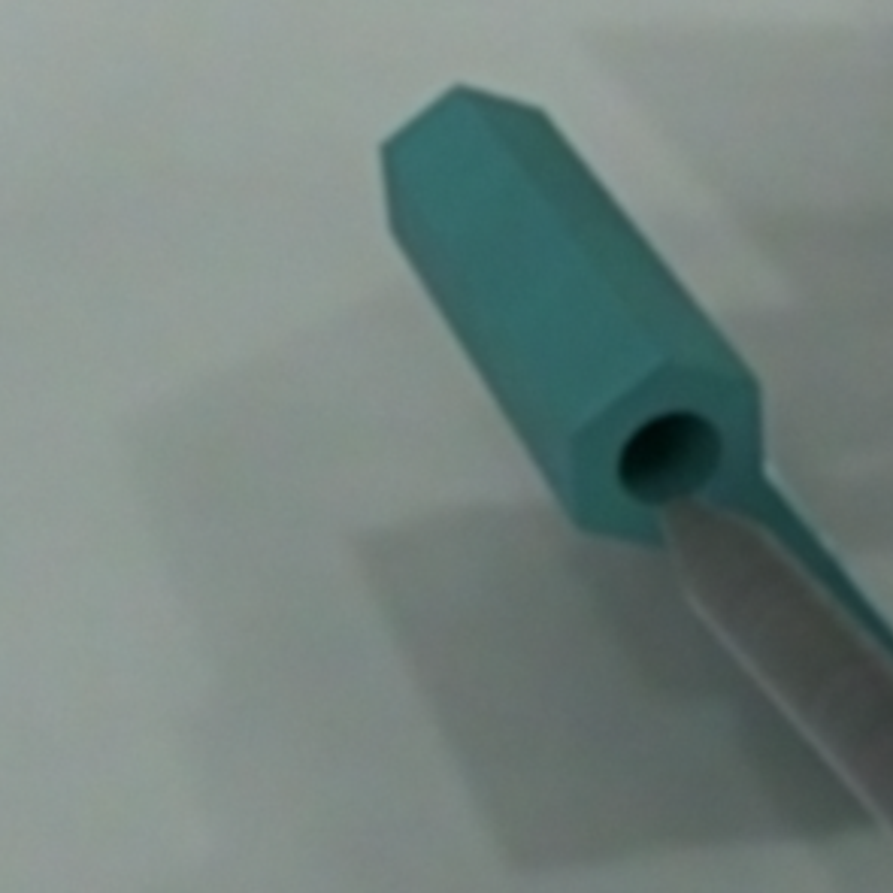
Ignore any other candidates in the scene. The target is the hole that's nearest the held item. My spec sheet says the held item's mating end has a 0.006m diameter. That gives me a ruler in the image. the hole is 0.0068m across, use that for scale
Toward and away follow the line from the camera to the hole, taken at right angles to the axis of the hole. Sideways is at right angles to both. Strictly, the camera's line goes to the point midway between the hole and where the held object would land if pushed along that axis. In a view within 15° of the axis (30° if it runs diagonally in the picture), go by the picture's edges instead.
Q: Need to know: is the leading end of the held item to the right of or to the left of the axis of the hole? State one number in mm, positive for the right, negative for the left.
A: -1.4

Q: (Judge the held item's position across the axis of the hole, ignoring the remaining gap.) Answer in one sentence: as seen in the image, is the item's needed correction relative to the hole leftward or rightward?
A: Its needed correction is rightward.

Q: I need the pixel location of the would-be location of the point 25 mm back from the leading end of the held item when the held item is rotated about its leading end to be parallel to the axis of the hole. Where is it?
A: [865, 781]

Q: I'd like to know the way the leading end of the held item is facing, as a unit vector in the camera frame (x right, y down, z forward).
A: [-0.30, -0.33, 0.90]

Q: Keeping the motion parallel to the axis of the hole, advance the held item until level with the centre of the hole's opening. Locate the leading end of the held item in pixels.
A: [634, 447]

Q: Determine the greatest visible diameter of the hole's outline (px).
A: 112 px

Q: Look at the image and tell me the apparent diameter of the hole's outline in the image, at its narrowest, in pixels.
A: 86 px

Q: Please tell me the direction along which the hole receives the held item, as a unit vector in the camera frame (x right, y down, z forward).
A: [-0.26, -0.43, 0.86]

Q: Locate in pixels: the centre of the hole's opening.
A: [669, 458]

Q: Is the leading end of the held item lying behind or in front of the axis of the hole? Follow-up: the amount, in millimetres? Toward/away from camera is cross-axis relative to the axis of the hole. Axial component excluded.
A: in front, 2.3 mm

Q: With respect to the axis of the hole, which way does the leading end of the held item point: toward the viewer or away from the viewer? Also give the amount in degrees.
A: away, 4°

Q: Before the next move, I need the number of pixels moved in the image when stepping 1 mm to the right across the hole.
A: 16.3

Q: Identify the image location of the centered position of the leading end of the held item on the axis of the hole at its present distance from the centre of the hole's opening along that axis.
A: [715, 523]

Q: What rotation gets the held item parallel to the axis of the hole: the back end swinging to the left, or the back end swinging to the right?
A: left

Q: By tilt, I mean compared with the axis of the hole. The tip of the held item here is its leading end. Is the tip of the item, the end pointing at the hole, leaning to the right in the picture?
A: No

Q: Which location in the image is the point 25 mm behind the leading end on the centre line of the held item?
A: [884, 734]

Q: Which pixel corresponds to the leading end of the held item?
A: [679, 512]
